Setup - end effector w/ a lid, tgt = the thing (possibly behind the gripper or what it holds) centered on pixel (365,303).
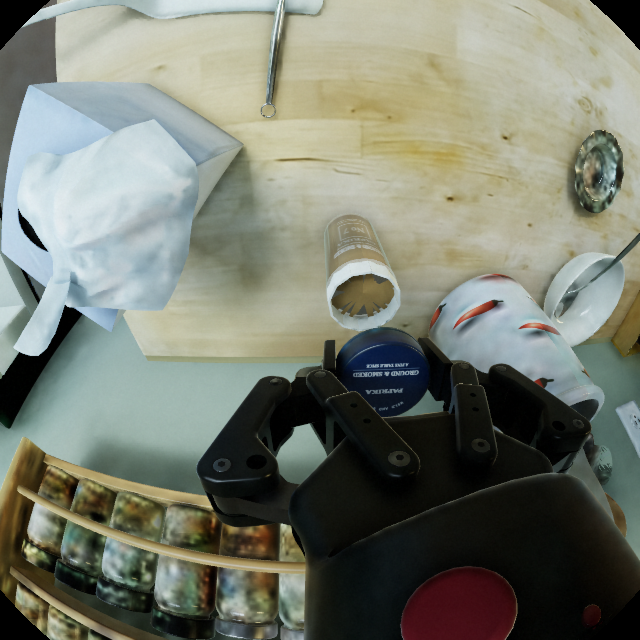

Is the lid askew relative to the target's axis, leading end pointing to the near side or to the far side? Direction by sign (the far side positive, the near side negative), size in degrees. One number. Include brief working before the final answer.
Leading end at (380,368)
10 mm back along its center line: (383,378)
If it were straight, that would be at (382,382)
The difference has a component of 2.9 px to the near side
At about 1.1 px/mm, that's 2.9 / 1.1 = 2.6 mm
Its back end leans asin(2.6 / 10) = 15° that way, so its leading end points to the far side
So: 15
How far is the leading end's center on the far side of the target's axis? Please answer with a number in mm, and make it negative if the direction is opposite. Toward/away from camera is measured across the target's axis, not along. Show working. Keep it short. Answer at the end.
Leading end at (380,368), target at (365,303)
Gap along the axis ≈ 36.4 mm
Pushed straight on, it lands at (370,325)
Its miss has a component of 22.8 px to the far side
Scale that way ≈ 1.21 px/mm
Offset = 22.8 / 1.21 = 18.8 mm
So: 18.8
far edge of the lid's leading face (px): (387,401)
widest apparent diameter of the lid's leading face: 91 px
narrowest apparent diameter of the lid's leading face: 74 px
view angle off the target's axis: 38°
